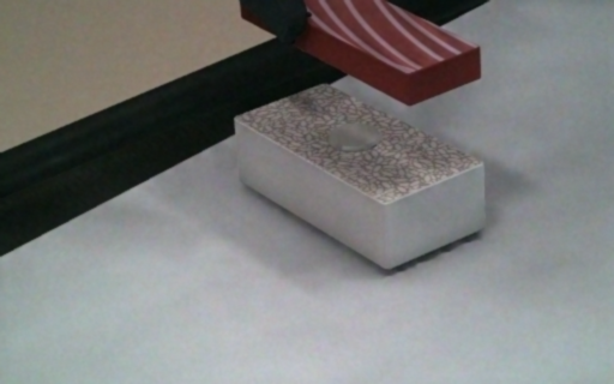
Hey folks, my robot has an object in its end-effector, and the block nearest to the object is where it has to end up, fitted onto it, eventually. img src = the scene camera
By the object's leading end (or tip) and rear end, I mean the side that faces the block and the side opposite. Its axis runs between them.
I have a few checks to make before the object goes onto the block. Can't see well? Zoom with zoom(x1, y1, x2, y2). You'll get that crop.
zoom(190, 0, 550, 360)
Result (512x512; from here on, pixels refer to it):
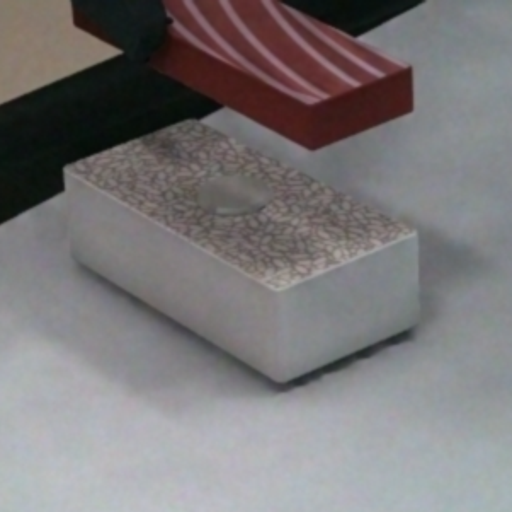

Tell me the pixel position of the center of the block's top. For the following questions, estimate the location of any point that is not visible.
[233, 191]

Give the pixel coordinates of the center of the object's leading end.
[236, 67]

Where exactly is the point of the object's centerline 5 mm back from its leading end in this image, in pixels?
[235, 44]

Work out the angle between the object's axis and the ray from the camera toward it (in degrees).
64°

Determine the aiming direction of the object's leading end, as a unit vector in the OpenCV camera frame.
[0.06, 0.87, 0.49]

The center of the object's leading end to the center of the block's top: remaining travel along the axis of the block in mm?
28.4 mm

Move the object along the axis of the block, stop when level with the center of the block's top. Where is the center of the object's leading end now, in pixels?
[243, 198]

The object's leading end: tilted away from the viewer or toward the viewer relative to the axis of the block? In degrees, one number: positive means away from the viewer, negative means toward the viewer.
1

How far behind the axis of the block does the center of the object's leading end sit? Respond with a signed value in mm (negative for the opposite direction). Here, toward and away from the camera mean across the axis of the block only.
-3.4

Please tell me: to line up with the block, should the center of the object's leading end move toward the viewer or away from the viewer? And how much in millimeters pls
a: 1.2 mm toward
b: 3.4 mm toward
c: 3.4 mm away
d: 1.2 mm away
c

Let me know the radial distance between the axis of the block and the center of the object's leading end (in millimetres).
3.8 mm
